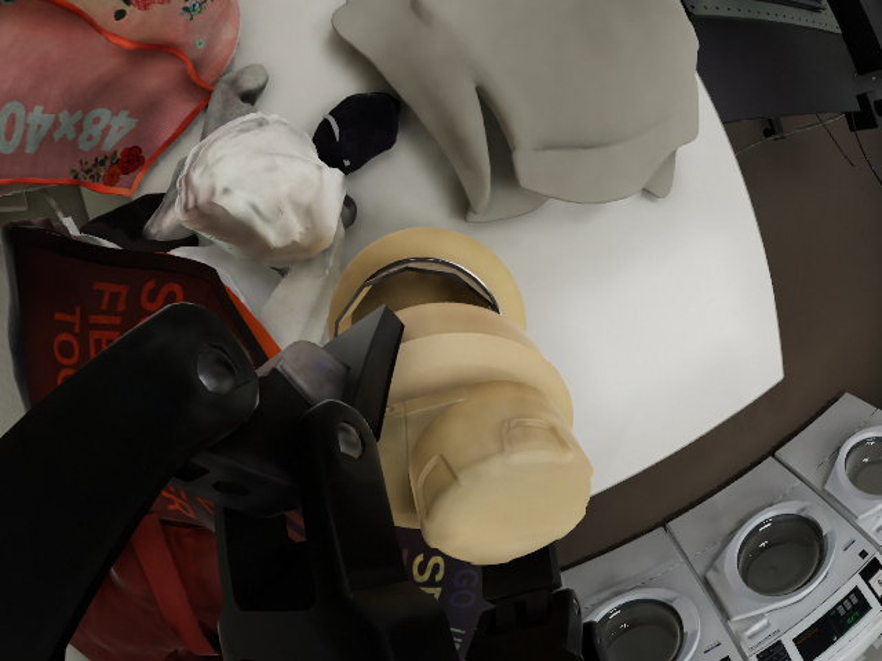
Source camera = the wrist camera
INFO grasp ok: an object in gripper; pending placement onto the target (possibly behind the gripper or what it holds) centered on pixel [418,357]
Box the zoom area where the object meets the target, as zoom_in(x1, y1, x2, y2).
zoom_in(260, 90, 720, 550)
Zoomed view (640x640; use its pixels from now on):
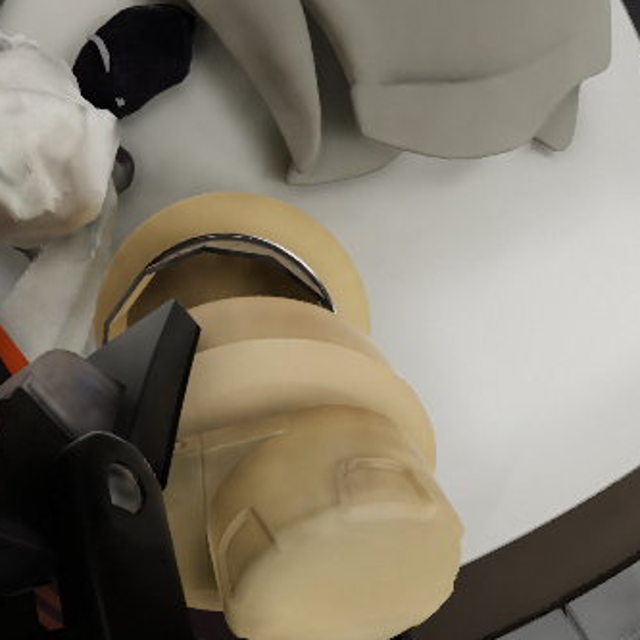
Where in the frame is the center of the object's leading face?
(249, 444)
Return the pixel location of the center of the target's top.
(220, 373)
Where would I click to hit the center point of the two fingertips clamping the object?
(264, 450)
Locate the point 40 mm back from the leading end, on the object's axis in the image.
(284, 587)
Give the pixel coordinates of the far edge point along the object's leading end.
(224, 552)
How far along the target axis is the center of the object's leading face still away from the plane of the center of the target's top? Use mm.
20.4 mm
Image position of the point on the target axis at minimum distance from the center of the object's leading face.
(212, 403)
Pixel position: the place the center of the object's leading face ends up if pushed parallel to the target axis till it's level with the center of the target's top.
(251, 409)
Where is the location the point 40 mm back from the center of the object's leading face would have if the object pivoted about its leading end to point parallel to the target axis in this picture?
(240, 556)
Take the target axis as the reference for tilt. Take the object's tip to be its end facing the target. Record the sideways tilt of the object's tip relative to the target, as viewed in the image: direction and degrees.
Left, 11°
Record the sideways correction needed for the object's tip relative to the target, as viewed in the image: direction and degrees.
Right, 11°
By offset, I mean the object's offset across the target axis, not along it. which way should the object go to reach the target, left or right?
left
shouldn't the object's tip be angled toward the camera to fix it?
no
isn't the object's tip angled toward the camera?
yes
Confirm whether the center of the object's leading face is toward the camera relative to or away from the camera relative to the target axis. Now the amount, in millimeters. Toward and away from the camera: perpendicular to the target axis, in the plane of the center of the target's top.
Away, 8.3 mm
